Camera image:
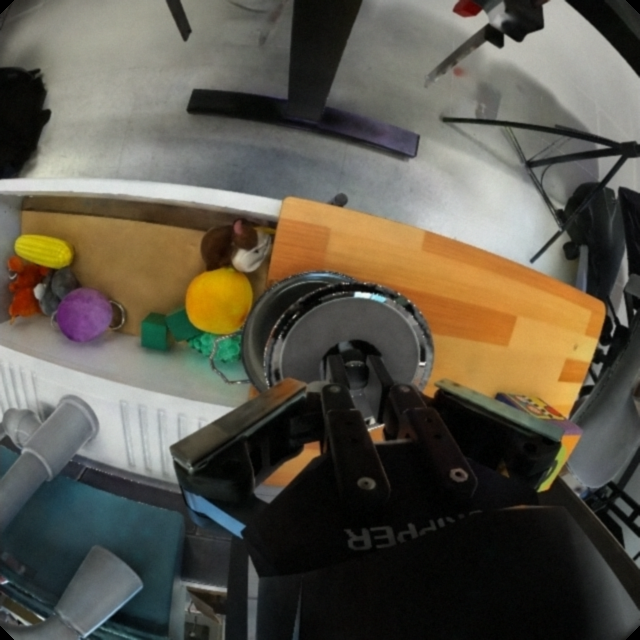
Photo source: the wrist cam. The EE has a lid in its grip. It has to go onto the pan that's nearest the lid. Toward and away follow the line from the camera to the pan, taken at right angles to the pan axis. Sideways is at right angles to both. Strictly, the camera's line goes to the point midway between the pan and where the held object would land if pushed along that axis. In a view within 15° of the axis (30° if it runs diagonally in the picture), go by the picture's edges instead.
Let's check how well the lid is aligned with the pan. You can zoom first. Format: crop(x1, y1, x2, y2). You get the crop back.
crop(150, 210, 450, 510)
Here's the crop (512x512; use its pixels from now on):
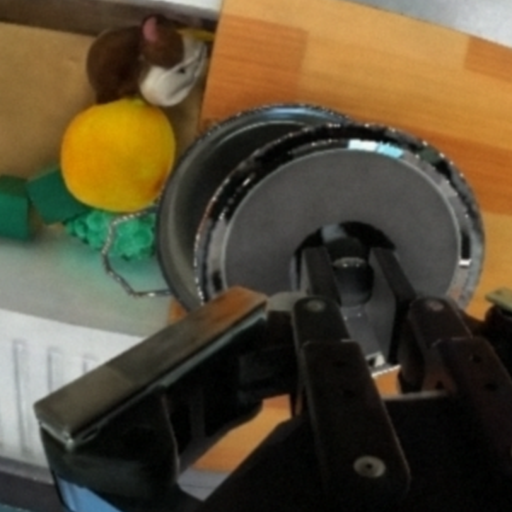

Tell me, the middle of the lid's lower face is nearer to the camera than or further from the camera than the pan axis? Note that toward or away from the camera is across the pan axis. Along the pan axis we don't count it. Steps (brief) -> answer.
Leading end at (343,266), pan at (289,238)
Gap along the axis ≈ 23.0 mm
Pushed straight on, it lands at (330,242)
Its miss has a component of 19.9 px further from the camera
Scale that way ≈ 2.47 px/mm
Offset = 19.9 / 2.47 = 8.1 mm
Final answer: Further

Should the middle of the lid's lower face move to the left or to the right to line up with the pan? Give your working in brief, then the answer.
Leading end at (343,266), pan at (289,238)
Gap along the axis ≈ 23.0 mm
Pushed straight on, it lands at (330,242)
Its miss has a component of 36.4 px to the right
Scale that way ≈ 2.69 px/mm
Offset = 36.4 / 2.69 = 13.5 mm
Final answer: Left
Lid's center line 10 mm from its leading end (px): (348,281)
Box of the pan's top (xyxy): [153, 103, 417, 352]
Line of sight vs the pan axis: 22°
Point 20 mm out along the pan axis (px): (296,260)
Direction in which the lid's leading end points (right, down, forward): [-0.05, -0.34, 0.94]
